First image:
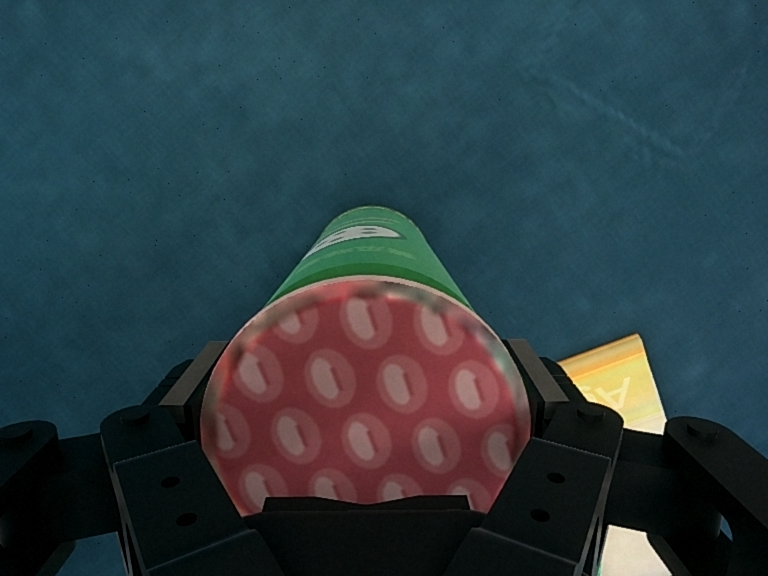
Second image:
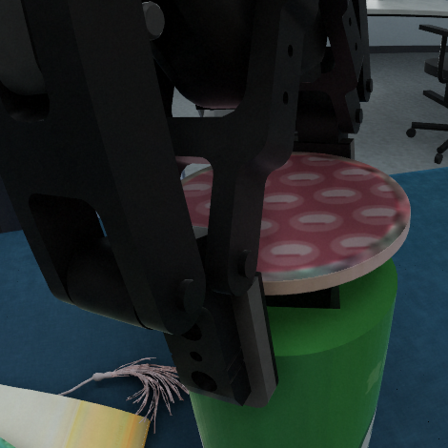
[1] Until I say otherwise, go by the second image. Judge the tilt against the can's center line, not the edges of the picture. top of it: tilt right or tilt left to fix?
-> right
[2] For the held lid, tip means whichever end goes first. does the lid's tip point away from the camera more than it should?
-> no
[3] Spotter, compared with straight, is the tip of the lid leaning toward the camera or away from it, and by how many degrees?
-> Toward the camera, 2°
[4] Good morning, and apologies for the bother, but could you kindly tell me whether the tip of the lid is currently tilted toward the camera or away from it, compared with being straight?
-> Toward
